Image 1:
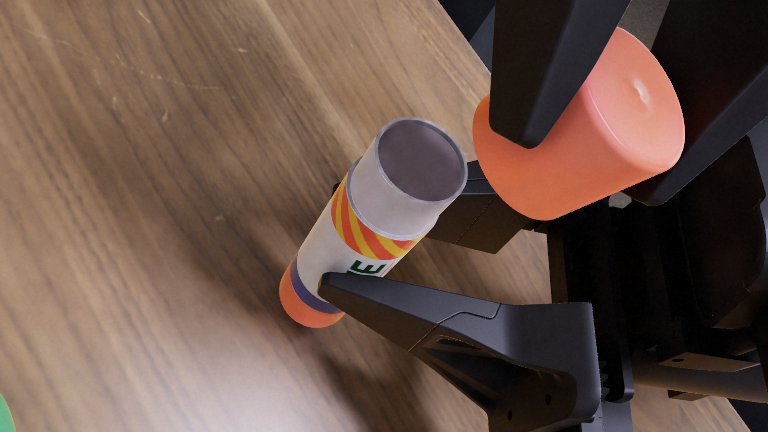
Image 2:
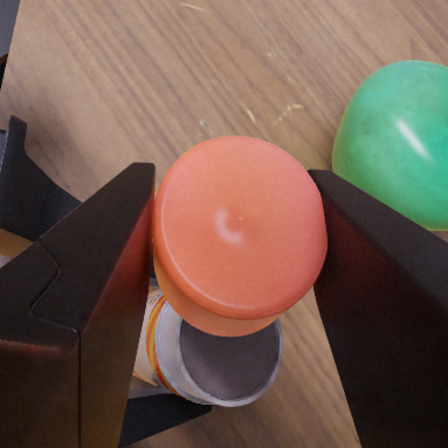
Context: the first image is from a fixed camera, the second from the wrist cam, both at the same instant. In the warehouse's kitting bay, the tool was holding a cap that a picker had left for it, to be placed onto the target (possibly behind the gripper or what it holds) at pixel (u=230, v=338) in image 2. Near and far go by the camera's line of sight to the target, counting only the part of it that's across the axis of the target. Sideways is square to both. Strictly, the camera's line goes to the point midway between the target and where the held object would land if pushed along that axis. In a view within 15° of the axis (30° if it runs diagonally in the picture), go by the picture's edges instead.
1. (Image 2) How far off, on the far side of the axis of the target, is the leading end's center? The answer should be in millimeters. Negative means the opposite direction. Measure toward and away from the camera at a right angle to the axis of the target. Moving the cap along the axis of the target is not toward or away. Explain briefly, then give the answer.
Image 2: leading end at [226, 252], target at [230, 338]
Image 1: leading end at [526, 153], target at [422, 158]
Let g be the gap along the axis, d the offset away from image 2's camera, and s the offset downward in image 2
s ≈ -15.3 mm
In image 2 it looks -0.7 mm out along the axis: 0.29 g + 0.94 d + 0.17 s = -0.7
In image 1 it looks 13.2 mm out along the axis: 0.66 g - 0.48 d + 0.58 s = 13.2
Solving: g = 28.5 mm, d = -6.8 mm
Answer: -6.8

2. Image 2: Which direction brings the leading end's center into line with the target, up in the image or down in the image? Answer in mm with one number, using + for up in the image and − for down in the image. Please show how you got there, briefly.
Leading end at [226, 252], target at [230, 338]
Gap along the axis ≈ 28.4 mm
Pushed straight on, it lands at [190, 265]
Its miss has a component of 77.7 px up in the image
Scale that way ≈ 5.07 px/mm
Offset = 77.7 / 5.07 = 15.3 mm
Answer: -15.3

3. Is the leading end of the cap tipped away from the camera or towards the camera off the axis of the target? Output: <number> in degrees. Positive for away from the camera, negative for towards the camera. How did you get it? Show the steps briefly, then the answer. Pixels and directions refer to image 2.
Leading end at [226, 252]
20 mm back along its center line: [237, 225]
If it were straight, that would be at [263, 238]
The difference has a component of 22.2 px towards the camera
At about 5.98 px/mm, that's 22.2 / 5.98 = 3.7 mm
Its rear end leans asin(3.7 / 20) = 11° that way, so its leading end points away from the camera
Answer: 11

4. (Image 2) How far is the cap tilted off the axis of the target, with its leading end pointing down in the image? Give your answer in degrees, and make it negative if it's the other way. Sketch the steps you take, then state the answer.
Leading end at [226, 252]
20 mm back along its center line: [237, 225]
If it were straight, that would be at [263, 238]
The difference has a component of 15.4 px up in the image
At about 6.85 px/mm, that's 15.4 / 6.85 = 2.2 mm
Its rear end leans asin(2.2 / 20) = 6° that way, so its leading end points down in the image
Answer: 6
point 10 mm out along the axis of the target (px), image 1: [440, 135]
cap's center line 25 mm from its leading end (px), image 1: [637, 91]
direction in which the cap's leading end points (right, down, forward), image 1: [-0.54, 0.32, 0.78]
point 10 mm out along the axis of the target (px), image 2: [244, 339]
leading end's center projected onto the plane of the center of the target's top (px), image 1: [458, 218]

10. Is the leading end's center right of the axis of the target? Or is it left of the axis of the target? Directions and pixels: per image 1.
right

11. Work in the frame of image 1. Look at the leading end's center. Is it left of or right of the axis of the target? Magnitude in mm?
right, 15.7 mm
